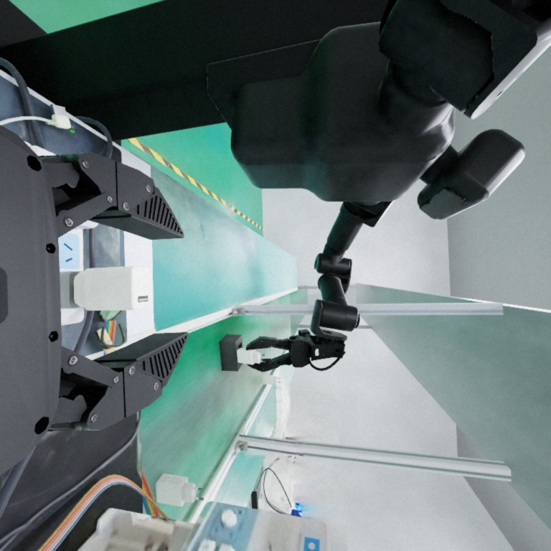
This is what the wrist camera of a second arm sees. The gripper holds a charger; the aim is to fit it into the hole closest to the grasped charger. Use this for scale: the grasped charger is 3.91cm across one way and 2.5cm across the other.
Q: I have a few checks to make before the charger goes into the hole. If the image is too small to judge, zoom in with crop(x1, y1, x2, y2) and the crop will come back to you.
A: crop(210, 310, 310, 410)
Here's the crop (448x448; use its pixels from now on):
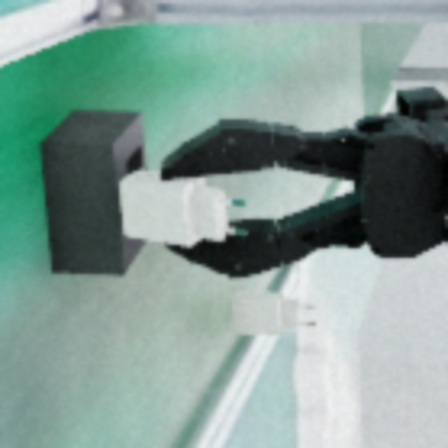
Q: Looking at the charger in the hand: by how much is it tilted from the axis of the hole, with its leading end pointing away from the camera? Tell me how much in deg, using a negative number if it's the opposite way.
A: 16
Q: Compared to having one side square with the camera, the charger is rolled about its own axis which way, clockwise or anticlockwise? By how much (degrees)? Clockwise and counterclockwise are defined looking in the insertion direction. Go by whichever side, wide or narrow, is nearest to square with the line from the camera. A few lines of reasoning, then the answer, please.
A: Across its leading end, its midline runs from (129, 173) to (134, 231)
Square to the camera, that would run from (137, 172) to (126, 233)
So it's rolled about 25° anticlockwise
Final answer: anticlockwise, 25°
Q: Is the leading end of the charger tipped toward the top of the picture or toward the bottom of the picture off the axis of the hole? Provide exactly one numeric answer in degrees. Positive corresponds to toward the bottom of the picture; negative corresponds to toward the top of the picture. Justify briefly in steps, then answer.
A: Leading end at (132, 202)
50 mm back along its center line: (194, 211)
If it were straight, that would be at (204, 205)
The difference has a component of 6.3 px toward the bottom of the picture
At about 1.62 px/mm, that's 6.3 / 1.62 = 3.9 mm
Its back end leans asin(3.9 / 50) = 4° that way, so its leading end points toward the top of the picture
Final answer: -4
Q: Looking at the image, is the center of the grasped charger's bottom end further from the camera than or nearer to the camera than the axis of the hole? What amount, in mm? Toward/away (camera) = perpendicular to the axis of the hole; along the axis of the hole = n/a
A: Unclear from this view: somewhere between 34.0 mm nearer and 7.0 mm nearer. A closer look or another angle would help.
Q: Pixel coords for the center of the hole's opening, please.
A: (136, 182)
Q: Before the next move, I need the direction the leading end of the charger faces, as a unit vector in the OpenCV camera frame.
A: [-0.88, 0.04, 0.48]
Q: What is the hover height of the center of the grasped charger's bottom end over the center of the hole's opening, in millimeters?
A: 8.2 mm
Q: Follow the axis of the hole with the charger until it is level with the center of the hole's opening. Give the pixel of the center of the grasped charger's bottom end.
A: (120, 202)
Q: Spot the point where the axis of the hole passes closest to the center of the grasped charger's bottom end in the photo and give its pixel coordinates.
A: (147, 183)
